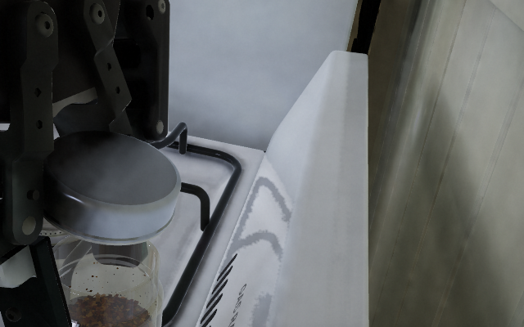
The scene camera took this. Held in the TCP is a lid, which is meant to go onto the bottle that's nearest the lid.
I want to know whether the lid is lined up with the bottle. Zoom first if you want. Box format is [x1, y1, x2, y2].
[0, 107, 220, 327]
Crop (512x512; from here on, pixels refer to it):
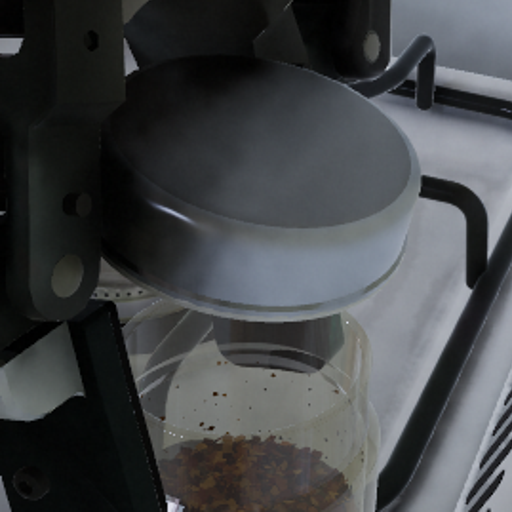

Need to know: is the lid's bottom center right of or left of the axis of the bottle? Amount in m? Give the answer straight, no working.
0.000 m

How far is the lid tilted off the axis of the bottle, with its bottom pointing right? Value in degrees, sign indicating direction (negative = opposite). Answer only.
-10

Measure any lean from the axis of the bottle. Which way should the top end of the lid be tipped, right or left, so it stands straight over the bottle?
It should be tipped left.

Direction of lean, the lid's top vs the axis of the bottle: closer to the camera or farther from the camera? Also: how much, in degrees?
closer, 5 deg

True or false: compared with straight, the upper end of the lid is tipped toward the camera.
True

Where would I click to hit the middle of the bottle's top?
(242, 354)

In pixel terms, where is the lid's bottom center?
(246, 215)

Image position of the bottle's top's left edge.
(104, 358)

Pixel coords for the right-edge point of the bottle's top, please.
(374, 350)

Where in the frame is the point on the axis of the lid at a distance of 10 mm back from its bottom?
(260, 158)

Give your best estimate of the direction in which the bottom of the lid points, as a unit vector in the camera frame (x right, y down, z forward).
[-0.33, 0.82, 0.47]

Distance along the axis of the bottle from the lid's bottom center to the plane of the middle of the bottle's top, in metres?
0.025 m

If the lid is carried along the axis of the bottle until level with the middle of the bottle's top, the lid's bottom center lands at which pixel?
(243, 354)

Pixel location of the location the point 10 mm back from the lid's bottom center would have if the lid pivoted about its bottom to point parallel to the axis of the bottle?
(247, 154)

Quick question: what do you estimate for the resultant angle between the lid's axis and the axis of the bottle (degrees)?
11 deg
